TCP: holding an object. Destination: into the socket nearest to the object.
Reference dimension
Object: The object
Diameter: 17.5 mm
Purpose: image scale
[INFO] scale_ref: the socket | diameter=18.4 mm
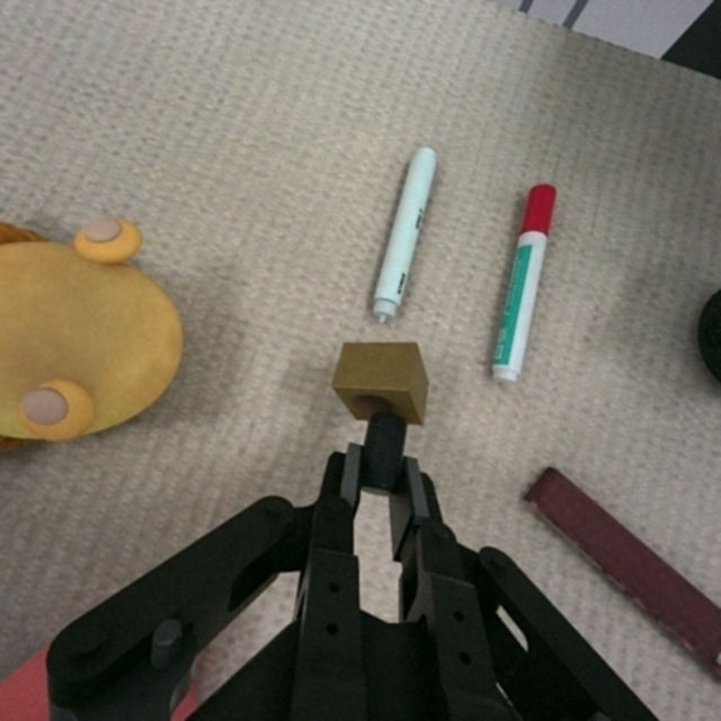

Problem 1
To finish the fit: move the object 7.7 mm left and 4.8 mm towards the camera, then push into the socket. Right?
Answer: Yes. It's already straight, so go ahead.
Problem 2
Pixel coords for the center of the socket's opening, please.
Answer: (373, 404)
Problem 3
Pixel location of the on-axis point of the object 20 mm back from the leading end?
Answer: (380, 463)
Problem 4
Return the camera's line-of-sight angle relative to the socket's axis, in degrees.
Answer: 66.2
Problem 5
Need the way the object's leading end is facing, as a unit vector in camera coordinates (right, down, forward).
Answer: [0.20, -0.85, 0.50]
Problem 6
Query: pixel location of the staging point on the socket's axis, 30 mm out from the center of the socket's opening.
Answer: (359, 472)
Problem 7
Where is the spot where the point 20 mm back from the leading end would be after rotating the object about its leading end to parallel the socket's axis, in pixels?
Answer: (380, 463)
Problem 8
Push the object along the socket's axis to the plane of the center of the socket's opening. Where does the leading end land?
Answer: (389, 412)
